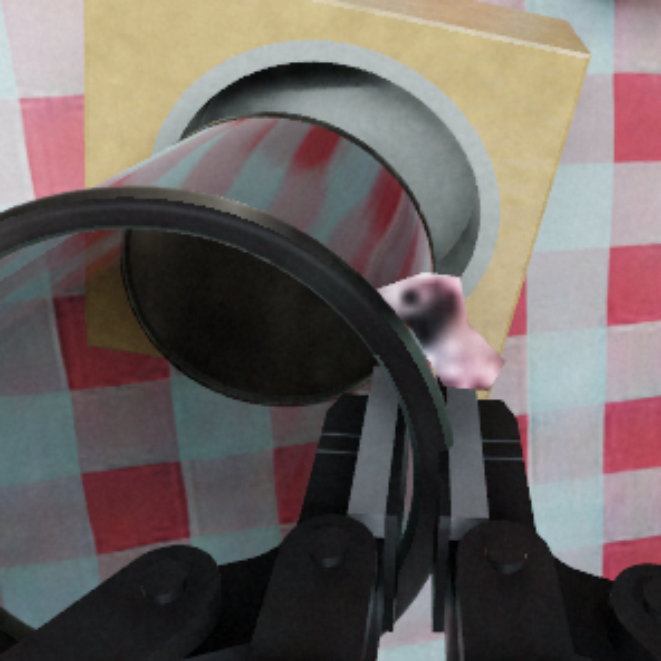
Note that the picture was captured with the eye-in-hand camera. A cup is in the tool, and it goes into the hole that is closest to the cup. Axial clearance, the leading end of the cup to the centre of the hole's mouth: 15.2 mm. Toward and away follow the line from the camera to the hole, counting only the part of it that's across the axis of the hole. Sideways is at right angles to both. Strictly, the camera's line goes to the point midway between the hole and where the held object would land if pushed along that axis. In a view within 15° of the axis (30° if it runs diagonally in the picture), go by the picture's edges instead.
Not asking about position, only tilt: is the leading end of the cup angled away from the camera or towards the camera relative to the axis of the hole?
Away
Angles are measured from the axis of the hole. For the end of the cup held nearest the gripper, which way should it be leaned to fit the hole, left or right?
right
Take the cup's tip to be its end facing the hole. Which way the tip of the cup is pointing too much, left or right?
It points too much to the right.
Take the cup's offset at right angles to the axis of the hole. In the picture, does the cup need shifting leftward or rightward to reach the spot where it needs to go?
It needs shifting rightward.
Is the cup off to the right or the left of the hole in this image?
The left
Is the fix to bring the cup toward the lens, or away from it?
Toward the lens, 11.4 mm.
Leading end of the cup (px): [280, 265]
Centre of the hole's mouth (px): [325, 214]
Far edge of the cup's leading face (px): [234, 393]
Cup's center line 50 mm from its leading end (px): [231, 345]
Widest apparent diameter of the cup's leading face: 313 px
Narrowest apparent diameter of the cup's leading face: 284 px
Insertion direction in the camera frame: [0.00, -0.45, 0.89]
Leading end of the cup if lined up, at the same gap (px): [317, 239]
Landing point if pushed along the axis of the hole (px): [291, 239]
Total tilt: 10 deg
